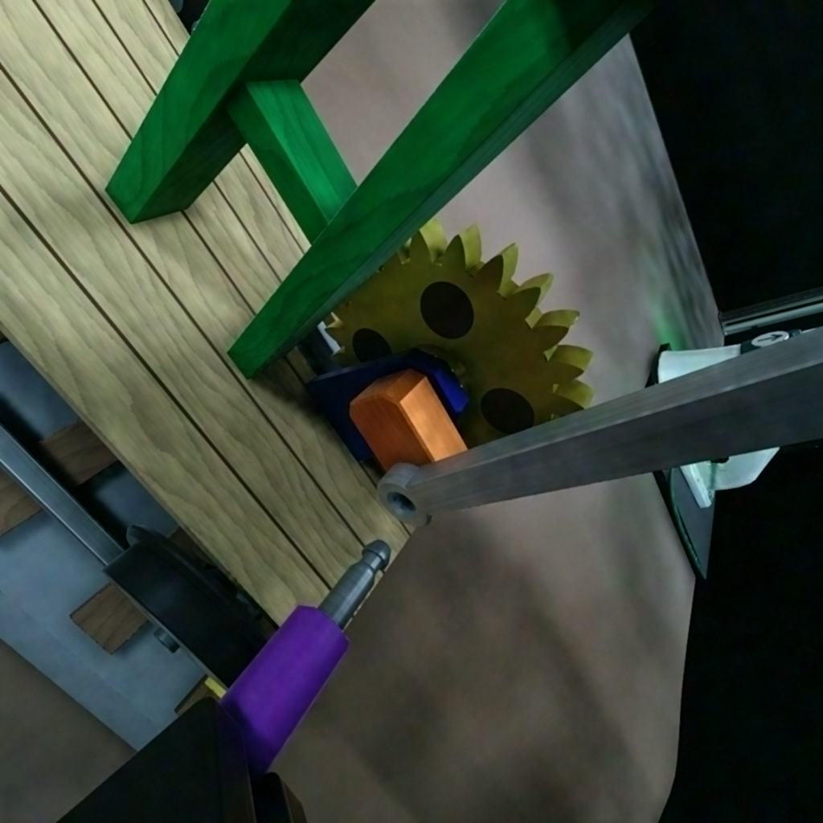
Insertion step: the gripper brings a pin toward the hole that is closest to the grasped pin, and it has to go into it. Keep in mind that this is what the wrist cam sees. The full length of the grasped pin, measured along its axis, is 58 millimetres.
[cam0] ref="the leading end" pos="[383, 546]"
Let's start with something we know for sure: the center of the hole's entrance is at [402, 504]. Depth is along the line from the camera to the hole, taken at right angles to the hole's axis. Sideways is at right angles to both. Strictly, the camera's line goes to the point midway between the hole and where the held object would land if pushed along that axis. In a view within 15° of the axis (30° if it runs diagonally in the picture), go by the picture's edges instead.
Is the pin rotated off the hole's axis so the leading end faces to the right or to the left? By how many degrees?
0.3° left
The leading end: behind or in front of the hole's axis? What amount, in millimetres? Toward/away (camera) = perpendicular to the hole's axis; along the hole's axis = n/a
1 mm in front
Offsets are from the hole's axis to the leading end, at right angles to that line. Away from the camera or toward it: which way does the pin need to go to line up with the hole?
away
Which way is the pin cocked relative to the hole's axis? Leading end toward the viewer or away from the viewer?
Away
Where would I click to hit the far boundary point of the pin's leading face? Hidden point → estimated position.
[379, 551]
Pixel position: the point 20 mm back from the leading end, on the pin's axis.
[322, 628]
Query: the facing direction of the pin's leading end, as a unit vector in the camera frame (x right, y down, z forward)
[0.49, -0.49, 0.73]
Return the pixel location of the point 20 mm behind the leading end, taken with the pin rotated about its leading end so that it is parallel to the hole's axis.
[319, 631]
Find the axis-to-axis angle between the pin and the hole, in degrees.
7.5
